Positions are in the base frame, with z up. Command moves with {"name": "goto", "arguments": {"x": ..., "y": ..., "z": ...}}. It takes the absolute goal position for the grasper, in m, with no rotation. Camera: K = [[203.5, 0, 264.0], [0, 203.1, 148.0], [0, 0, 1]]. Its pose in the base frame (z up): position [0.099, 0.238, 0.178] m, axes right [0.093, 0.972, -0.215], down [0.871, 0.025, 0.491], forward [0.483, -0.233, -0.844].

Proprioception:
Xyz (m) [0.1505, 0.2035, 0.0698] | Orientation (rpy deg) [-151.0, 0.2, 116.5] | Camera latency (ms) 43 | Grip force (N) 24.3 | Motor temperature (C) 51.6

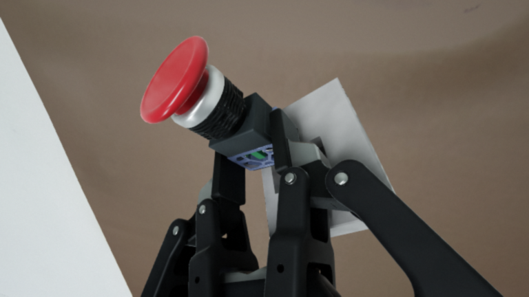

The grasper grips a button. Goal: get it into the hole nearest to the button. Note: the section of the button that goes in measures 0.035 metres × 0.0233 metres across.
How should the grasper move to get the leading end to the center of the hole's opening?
{"name": "goto", "arguments": {"x": 0.1528, "y": 0.2189, "z": 0.0823}}
